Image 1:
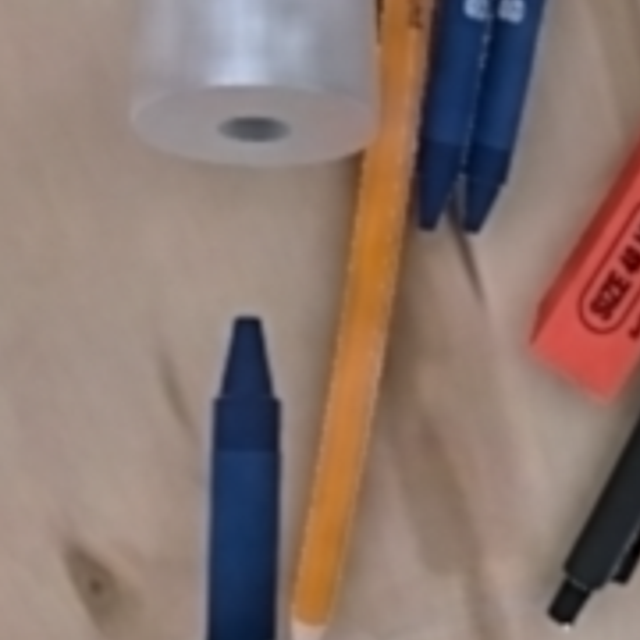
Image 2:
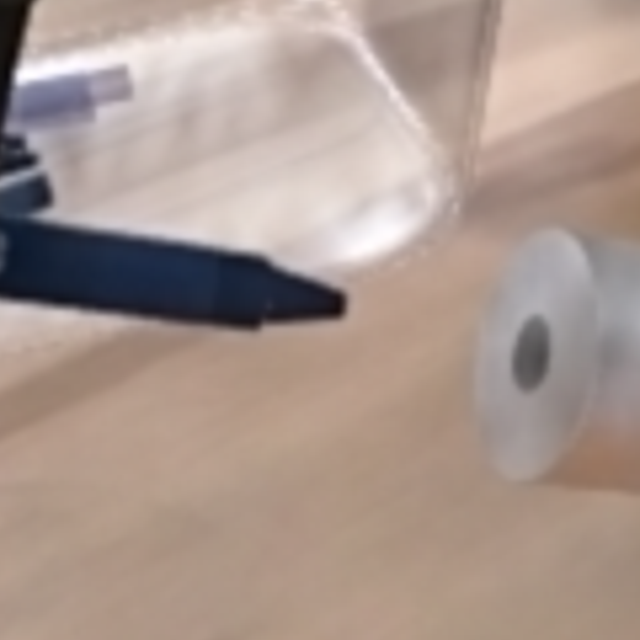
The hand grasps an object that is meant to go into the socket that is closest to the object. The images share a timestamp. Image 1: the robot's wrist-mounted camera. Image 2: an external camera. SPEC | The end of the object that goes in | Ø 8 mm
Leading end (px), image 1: [247, 316]
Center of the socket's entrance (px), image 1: [255, 129]
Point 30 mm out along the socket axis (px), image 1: [250, 383]
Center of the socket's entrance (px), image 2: [531, 354]
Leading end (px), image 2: [344, 305]
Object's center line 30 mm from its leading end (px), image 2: [59, 265]
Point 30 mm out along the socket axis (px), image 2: [273, 315]
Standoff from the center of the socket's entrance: 22.7 mm
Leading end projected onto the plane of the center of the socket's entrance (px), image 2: [535, 336]
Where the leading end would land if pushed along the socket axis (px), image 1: [250, 123]
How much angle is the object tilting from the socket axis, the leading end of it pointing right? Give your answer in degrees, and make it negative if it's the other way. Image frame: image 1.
-1.0
